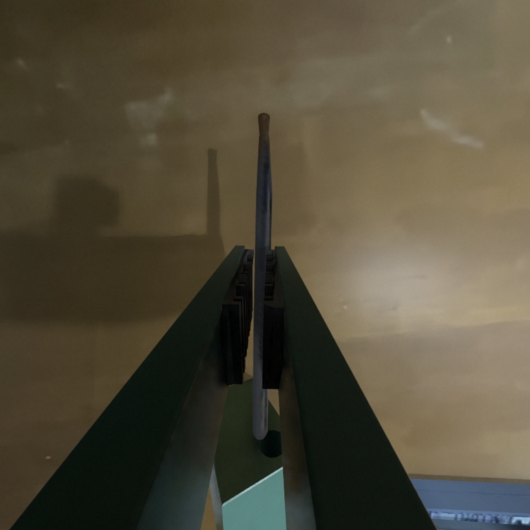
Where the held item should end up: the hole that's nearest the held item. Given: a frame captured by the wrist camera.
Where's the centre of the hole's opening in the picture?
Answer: (272, 442)
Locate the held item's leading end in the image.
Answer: (259, 434)
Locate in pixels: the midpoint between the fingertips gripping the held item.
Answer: (259, 273)
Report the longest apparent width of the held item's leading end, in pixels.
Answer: 14
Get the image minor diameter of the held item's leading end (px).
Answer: 13
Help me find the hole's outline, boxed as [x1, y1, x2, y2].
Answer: [258, 429, 286, 457]
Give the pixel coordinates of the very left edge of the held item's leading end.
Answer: (252, 434)
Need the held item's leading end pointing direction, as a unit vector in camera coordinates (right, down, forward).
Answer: [-0.01, 1.00, 0.07]
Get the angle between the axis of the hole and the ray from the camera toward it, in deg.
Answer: 42.6
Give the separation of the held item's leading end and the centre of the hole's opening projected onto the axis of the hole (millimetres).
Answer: 1.8
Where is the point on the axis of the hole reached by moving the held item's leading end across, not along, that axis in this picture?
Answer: (272, 439)
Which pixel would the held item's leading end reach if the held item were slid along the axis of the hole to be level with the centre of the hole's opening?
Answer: (260, 438)
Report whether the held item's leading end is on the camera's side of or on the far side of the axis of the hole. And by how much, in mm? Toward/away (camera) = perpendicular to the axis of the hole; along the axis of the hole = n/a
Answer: 2.7 mm to the far side
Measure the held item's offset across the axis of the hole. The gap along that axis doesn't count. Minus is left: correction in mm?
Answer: 5.6 mm
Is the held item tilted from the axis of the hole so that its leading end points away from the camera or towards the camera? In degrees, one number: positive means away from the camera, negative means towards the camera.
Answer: 0.4
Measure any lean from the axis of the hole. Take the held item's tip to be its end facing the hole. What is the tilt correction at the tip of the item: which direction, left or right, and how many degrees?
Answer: Right, 3.2°
